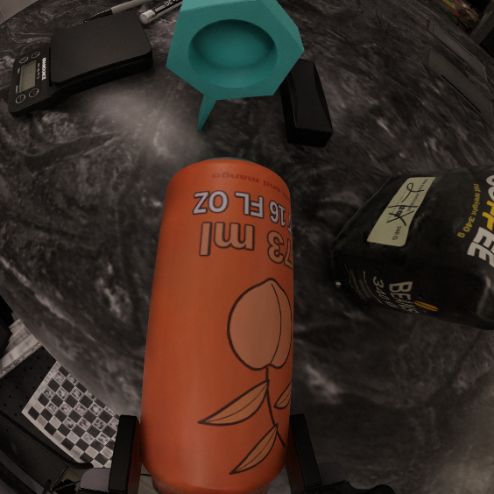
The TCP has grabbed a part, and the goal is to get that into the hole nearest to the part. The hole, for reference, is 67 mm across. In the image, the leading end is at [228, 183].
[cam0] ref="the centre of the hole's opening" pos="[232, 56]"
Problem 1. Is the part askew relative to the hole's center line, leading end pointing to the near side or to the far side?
Far side

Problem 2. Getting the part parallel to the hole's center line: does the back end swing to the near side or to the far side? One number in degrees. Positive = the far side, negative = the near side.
+4

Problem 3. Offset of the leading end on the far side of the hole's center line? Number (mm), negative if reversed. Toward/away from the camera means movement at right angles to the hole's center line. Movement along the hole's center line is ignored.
+6.1

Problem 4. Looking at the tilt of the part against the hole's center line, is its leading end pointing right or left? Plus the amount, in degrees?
0 degrees

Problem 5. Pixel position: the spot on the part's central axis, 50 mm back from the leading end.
[223, 272]

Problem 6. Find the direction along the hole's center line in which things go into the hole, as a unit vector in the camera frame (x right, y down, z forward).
[0.05, -0.93, 0.37]

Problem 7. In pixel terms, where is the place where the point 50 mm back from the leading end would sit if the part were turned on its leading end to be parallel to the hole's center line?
[224, 274]

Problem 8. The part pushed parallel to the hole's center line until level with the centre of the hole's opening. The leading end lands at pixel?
[233, 62]

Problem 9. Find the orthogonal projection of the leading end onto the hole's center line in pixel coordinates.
[227, 178]
